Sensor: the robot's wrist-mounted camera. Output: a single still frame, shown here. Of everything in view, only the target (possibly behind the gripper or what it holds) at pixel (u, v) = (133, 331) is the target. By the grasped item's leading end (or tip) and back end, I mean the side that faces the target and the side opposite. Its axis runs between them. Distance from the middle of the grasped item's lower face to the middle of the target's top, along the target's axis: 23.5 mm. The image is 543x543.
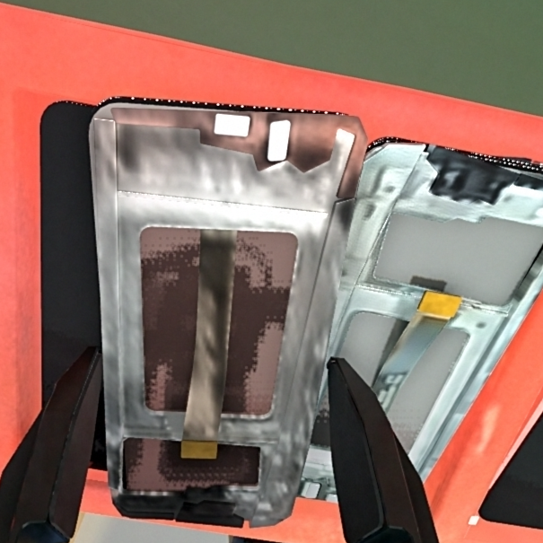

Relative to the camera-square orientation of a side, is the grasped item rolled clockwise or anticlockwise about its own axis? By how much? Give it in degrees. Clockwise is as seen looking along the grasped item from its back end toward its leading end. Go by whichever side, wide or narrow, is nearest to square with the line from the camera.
Clockwise, 4°

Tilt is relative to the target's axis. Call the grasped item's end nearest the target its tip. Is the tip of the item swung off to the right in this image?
No.

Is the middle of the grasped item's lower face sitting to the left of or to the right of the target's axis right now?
Right

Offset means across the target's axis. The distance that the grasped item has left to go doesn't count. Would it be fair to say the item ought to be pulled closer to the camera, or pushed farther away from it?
pushed

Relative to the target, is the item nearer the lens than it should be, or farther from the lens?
Nearer

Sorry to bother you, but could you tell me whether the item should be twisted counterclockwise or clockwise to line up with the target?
Clockwise
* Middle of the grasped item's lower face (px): (214, 360)
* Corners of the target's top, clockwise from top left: (37, 93), (269, 139), (195, 486), (40, 460)
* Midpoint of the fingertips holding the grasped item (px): (214, 351)
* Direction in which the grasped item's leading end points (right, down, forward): [-0.03, -0.45, 0.89]
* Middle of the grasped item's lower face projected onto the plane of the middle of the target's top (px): (218, 326)
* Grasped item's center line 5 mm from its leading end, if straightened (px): (213, 368)
